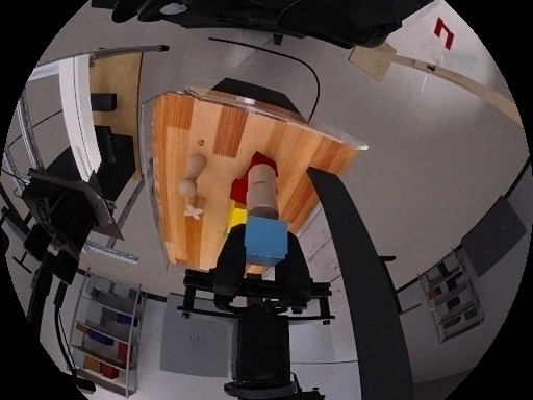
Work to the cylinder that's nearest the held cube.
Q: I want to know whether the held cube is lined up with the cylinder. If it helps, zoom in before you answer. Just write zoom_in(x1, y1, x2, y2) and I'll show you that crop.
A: zoom_in(200, 160, 320, 280)
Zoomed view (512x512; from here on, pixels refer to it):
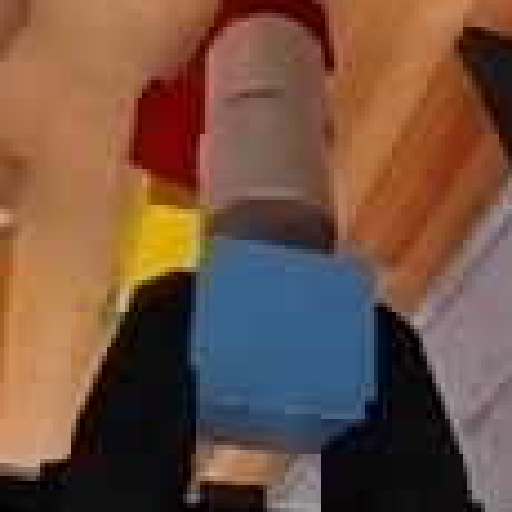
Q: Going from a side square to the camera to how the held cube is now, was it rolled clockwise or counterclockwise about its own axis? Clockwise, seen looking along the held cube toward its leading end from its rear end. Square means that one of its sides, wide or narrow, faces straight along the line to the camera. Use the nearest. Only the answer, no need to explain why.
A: Clockwise
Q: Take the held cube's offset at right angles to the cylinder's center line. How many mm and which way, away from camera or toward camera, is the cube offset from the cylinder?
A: 5.4 mm toward the camera.
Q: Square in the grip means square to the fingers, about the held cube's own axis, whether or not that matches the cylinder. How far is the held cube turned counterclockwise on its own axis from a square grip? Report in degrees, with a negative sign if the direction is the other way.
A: -1
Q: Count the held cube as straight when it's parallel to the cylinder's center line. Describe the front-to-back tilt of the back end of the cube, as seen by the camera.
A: Leaning away from the camera
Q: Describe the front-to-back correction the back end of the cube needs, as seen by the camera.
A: Leaning toward the camera
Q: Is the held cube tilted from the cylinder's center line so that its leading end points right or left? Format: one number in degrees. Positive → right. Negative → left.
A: 7
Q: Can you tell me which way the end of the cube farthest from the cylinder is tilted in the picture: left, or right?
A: Left
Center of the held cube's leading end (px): [271, 281]
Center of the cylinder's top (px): [269, 244]
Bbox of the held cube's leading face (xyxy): [181, 232, 374, 320]
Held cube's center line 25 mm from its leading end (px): [263, 411]
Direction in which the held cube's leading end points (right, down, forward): [0.05, -0.83, 0.55]
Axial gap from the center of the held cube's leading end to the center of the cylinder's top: 0.0138 m
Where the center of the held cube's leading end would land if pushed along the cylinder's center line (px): [268, 226]
